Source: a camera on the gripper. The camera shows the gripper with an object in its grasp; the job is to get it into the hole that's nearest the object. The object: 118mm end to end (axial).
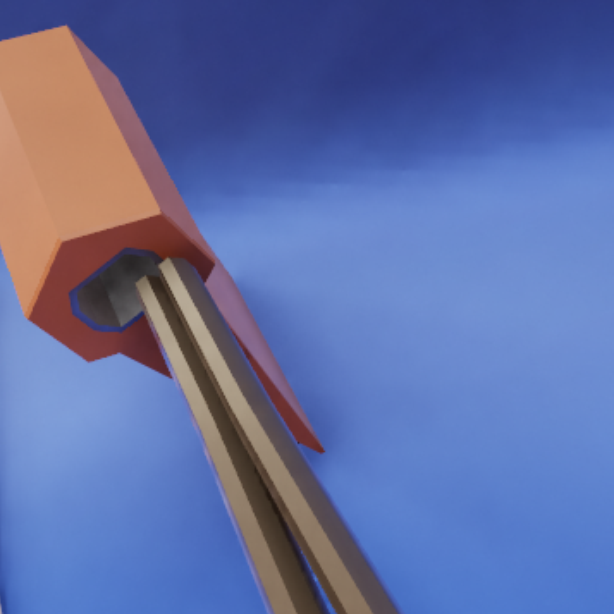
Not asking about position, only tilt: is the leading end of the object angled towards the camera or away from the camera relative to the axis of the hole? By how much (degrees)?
towards, 2 degrees
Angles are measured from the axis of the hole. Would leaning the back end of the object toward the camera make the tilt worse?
No
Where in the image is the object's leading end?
(166, 281)
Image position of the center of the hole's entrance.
(123, 291)
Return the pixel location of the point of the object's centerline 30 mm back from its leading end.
(292, 534)
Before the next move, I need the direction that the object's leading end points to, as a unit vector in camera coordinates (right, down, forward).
[-0.38, -0.68, 0.63]
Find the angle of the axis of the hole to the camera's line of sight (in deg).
44 degrees
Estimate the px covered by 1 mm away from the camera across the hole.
7.6
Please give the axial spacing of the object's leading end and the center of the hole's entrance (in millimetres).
1.0 mm
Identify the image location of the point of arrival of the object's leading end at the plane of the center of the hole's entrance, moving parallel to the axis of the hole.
(162, 275)
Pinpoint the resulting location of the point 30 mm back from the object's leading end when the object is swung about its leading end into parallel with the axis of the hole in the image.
(285, 528)
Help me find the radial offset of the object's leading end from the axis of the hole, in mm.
4.1 mm
